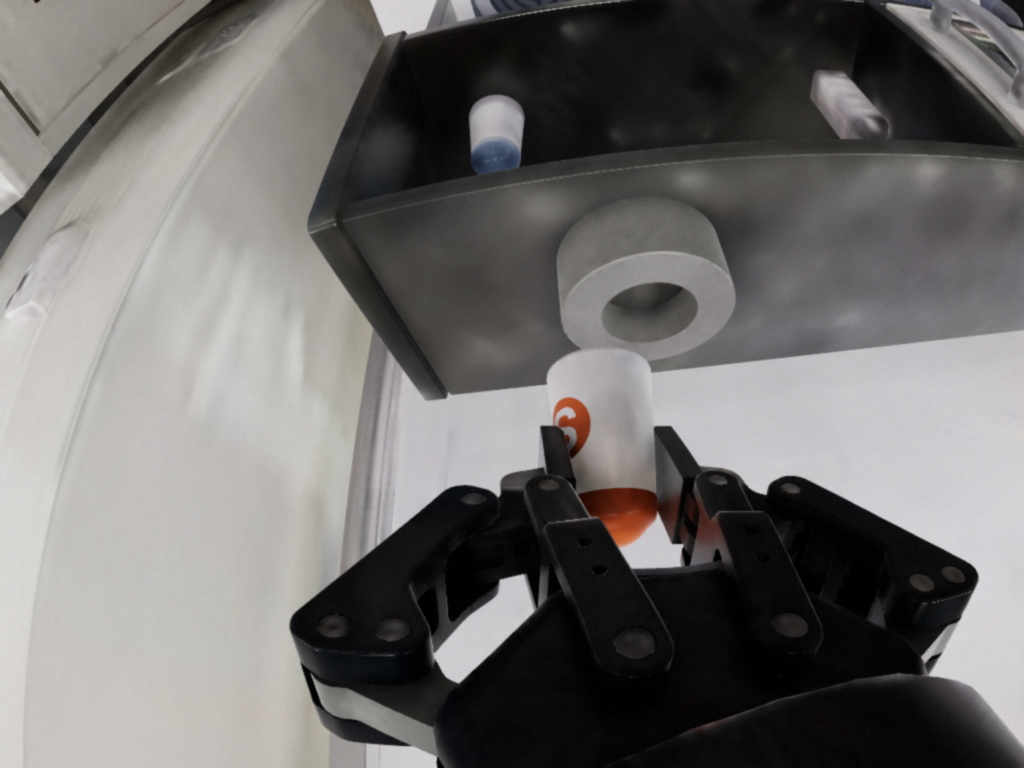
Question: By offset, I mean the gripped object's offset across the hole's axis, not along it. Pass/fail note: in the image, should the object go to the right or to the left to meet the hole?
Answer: To the right
